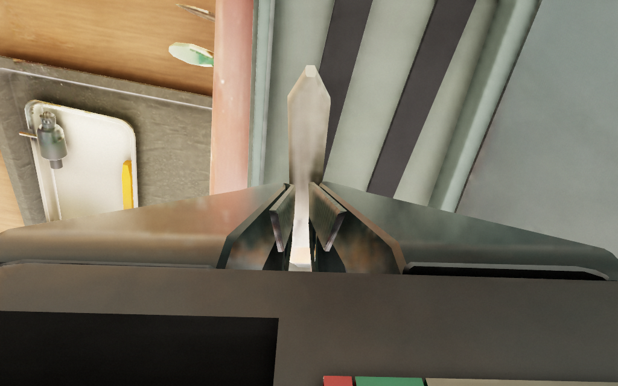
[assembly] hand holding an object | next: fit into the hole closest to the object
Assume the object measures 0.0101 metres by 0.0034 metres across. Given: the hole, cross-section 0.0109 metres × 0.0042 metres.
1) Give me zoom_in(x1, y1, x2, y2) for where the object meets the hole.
zoom_in(230, 190, 330, 290)
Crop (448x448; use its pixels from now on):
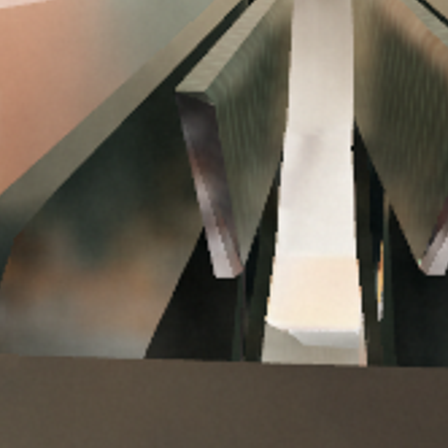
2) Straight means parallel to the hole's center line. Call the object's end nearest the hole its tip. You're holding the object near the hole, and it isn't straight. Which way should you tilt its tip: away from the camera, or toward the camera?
away
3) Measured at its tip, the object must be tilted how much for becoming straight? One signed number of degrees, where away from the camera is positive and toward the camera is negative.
+6°
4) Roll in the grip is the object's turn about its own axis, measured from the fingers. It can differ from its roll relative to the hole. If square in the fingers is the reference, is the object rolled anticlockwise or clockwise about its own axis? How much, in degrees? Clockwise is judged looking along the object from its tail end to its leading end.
Anticlockwise, 2°
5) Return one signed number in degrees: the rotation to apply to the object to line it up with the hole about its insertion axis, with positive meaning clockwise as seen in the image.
4
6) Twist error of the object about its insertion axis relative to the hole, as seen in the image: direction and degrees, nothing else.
counterclockwise 4°
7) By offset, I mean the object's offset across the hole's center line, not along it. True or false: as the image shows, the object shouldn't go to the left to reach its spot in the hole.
True
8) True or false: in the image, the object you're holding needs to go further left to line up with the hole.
False
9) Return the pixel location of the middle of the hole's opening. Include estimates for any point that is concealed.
(352, 324)
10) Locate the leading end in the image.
(318, 311)
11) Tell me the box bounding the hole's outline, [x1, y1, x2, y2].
[290, 298, 413, 350]
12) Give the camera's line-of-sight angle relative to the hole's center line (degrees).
17°
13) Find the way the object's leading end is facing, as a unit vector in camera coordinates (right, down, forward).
[-0.04, 0.55, 0.83]
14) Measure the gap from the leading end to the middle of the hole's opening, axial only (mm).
5.0 mm
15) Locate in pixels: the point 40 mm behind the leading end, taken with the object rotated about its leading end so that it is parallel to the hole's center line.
(326, 122)
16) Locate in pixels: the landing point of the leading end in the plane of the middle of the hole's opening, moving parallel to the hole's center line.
(317, 328)
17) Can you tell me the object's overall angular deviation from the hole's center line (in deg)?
6°
